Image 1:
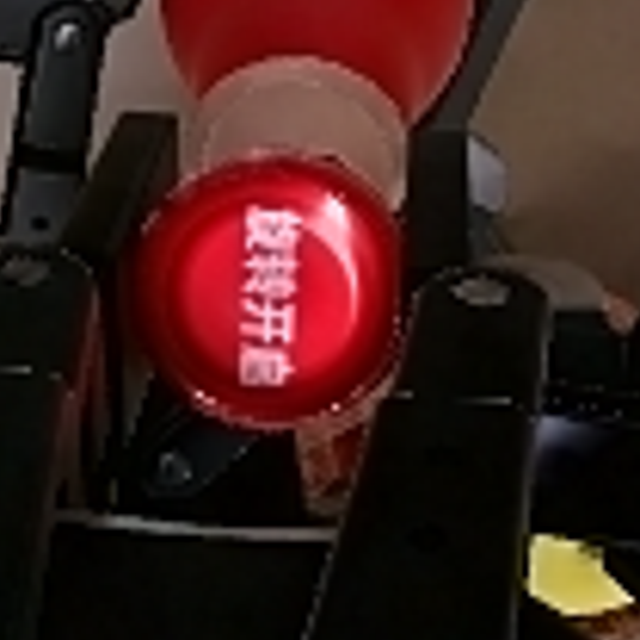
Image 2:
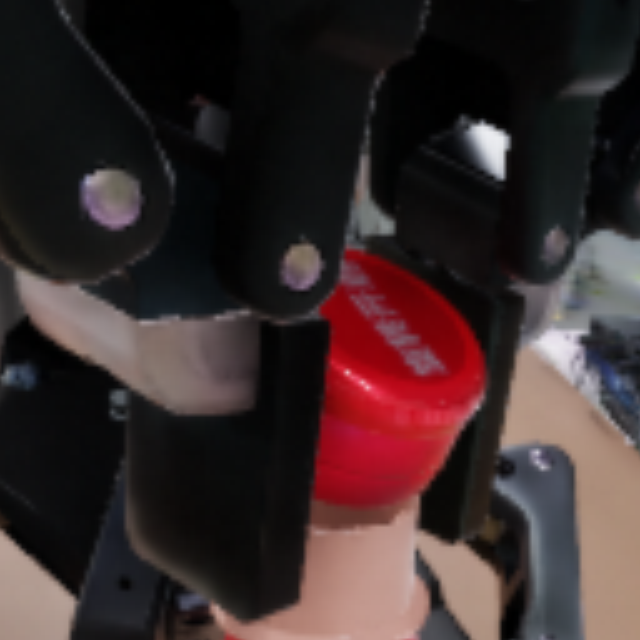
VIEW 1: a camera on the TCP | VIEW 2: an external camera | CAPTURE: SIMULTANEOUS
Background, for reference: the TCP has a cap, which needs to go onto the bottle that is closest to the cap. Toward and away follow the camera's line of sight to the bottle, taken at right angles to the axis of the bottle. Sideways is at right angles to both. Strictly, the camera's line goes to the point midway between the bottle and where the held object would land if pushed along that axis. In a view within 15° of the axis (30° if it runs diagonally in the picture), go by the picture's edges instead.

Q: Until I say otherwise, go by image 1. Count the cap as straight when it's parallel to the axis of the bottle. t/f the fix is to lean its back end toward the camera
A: false

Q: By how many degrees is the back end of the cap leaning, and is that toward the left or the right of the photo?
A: 3.0°, toward the left.

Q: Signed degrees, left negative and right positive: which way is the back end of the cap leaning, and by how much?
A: -3.0°

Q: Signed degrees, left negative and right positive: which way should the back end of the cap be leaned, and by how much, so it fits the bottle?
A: +3.0°
